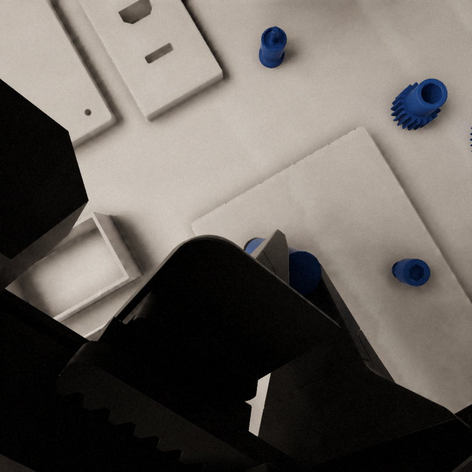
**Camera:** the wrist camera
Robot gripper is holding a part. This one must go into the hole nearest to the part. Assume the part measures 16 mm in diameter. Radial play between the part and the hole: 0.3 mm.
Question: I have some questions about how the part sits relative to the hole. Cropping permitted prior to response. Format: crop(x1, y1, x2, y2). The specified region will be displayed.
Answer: crop(230, 210, 330, 310)
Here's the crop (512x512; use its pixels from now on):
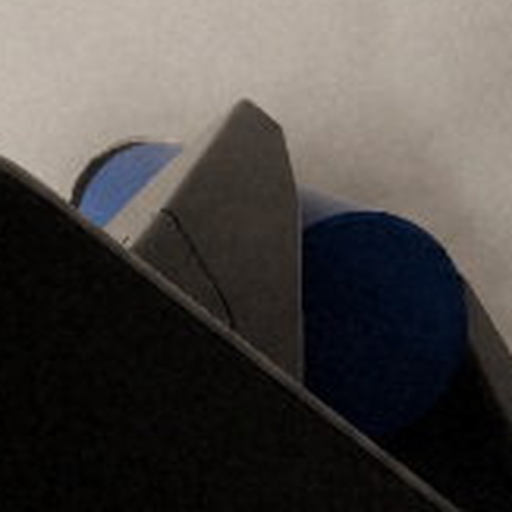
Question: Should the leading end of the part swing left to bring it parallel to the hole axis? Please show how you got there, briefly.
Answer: Leading end at [155, 224]
30 mm back along its center line: [263, 279]
If it were straight, that would be at [176, 231]
The difference has a component of 88.2 px right
At about 12.77 px/mm, that's 88.2 / 12.77 = 6.9 mm
Its rear end leans asin(6.9 / 30) = 13° that way, so its leading end points left
=> No
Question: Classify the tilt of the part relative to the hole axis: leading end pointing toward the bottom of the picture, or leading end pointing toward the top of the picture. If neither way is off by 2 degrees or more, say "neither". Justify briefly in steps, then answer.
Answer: Leading end at [155, 224]
30 mm back along its center line: [263, 279]
If it were straight, that would be at [176, 231]
The difference has a component of 48.3 px toward the bottom of the picture
At about 12.85 px/mm, that's 48.3 / 12.85 = 3.8 mm
Its rear end leans asin(3.8 / 30) = 7° that way, so its leading end points toward the top of the picture
=> Up
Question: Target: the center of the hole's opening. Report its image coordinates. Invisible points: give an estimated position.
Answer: [150, 220]
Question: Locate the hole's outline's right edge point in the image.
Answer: [234, 220]
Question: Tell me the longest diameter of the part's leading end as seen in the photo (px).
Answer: 166 px
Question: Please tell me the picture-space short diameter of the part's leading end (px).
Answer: 156 px
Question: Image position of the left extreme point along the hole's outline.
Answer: [67, 220]
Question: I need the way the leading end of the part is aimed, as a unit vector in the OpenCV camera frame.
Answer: [-0.21, -0.09, 0.97]
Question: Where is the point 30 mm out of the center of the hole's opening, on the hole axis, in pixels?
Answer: [169, 226]
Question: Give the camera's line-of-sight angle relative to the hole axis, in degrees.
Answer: 3 degrees
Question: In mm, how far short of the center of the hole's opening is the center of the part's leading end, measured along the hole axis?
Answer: Can't tell exactly when looking along the axis: roughly 0 to 10 mm. A side view would settle it.
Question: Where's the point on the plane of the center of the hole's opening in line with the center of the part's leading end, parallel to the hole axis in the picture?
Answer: [152, 223]
